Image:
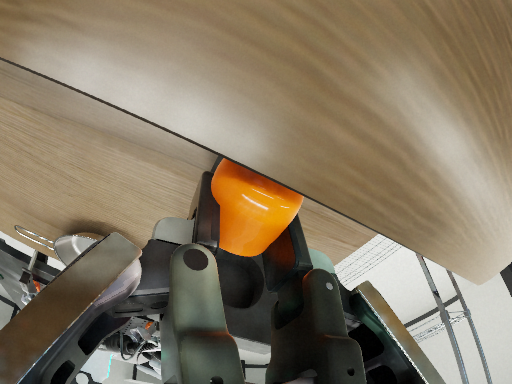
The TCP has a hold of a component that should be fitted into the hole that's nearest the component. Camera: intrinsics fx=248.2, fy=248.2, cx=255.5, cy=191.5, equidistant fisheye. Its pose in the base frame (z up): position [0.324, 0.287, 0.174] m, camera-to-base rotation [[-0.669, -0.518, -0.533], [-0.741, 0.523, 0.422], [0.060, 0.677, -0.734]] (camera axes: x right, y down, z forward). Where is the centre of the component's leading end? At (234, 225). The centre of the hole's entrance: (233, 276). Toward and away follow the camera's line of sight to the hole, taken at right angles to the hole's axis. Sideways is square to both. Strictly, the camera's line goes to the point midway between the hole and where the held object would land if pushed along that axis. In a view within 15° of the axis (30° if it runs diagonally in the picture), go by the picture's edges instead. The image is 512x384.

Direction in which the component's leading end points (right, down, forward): [-0.42, 0.68, 0.60]
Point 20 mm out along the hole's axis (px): (248, 258)
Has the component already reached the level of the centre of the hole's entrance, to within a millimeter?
No
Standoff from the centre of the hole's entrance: 35 mm
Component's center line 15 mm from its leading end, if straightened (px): (249, 202)
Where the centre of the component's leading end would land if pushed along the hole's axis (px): (209, 264)
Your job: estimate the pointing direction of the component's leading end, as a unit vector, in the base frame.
[-0.39, 0.92, 0.00]
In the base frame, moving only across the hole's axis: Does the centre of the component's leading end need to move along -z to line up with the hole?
No
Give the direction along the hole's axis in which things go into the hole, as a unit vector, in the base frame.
[-0.38, 0.93, 0.00]
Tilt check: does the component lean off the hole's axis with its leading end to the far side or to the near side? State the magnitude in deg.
1° to the far side
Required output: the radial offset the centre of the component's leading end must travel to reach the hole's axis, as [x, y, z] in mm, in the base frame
[-12.1, -4.9, 4.8]
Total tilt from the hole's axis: 1°
